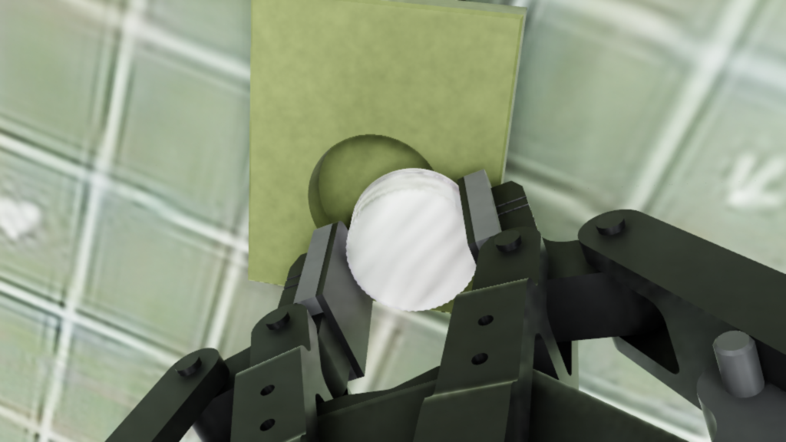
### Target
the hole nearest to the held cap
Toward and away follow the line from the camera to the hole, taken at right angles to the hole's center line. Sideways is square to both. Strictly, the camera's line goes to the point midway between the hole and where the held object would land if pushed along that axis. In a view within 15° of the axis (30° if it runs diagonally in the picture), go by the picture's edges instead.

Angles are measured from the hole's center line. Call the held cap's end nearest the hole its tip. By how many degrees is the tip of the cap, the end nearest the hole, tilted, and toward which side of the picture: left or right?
8° to the left
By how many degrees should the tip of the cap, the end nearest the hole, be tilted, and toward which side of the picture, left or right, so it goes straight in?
8° to the right
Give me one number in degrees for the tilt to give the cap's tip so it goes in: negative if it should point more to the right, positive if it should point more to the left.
-8°
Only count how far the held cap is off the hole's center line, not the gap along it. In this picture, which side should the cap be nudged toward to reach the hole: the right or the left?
It should be nudged toward the left.
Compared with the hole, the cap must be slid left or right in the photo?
Left
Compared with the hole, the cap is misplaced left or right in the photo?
Right
